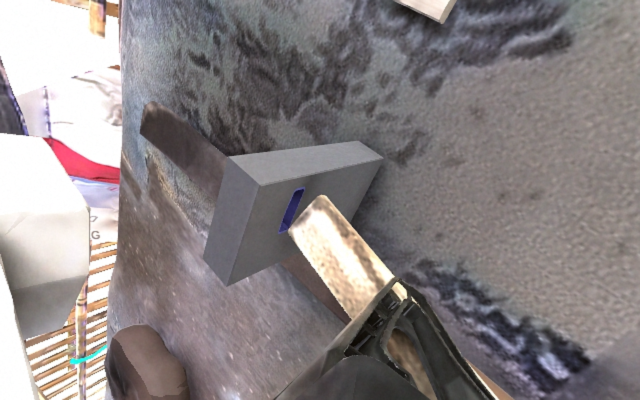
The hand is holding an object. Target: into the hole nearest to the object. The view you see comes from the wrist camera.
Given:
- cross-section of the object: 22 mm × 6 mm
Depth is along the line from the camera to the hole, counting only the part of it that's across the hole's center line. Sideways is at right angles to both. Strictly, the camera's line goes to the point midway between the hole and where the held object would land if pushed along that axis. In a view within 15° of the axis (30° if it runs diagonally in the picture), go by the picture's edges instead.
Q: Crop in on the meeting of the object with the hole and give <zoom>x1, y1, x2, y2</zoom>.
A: <zoom>230, 90, 490, 350</zoom>
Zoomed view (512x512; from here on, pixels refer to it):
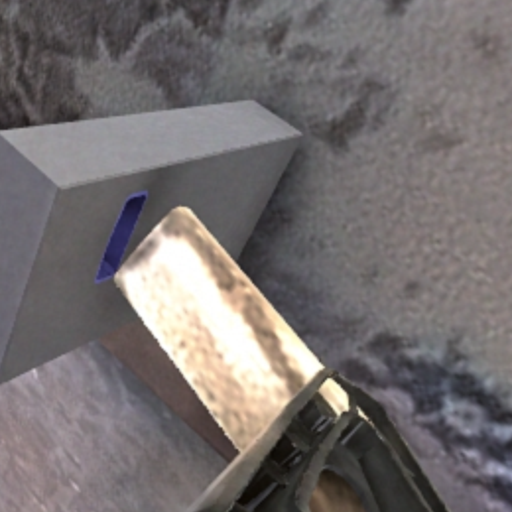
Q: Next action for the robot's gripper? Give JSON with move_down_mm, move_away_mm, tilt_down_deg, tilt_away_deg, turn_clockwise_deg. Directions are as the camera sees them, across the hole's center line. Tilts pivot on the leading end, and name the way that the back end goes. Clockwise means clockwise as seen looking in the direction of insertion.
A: {"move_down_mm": 3.3, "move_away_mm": 4.1, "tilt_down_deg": -10, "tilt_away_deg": 0, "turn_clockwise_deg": -18}
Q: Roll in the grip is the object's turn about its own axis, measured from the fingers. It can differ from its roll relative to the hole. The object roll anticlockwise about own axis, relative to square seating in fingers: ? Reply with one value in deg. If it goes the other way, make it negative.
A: -7
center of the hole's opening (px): [119, 238]
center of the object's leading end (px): [149, 243]
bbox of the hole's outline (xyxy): [97, 195, 144, 279]
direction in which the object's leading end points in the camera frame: [-0.58, -0.70, 0.42]
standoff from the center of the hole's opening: 8 mm
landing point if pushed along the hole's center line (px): [123, 221]
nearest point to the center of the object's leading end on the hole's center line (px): [144, 261]
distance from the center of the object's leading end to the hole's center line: 5 mm
